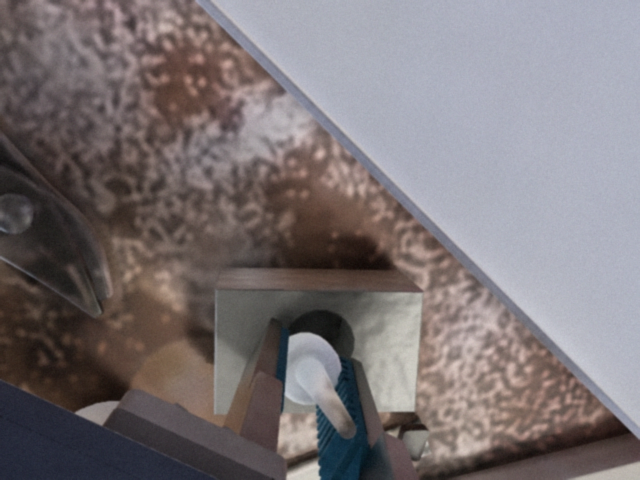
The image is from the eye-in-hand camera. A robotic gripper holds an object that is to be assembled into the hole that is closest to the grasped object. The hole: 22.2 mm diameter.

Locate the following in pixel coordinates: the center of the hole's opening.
x=319, y=344
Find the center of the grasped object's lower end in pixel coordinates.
x=303, y=363
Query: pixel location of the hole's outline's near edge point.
x=311, y=310
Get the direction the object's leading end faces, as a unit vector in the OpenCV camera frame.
[-0.14, 0.06, 0.99]
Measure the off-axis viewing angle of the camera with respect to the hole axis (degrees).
21.2°
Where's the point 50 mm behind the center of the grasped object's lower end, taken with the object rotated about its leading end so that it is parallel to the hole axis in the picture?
x=321, y=452
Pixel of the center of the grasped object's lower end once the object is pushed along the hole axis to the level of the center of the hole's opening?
x=303, y=360
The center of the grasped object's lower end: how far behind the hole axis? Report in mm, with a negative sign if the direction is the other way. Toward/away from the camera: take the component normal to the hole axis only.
+3.9
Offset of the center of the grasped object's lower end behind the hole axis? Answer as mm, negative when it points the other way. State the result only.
+3.9
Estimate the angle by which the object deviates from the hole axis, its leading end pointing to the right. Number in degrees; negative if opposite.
-5.0
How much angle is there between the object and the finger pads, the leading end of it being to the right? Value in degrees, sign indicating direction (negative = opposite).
+1.0
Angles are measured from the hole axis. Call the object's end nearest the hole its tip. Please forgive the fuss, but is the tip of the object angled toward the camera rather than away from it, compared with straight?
No
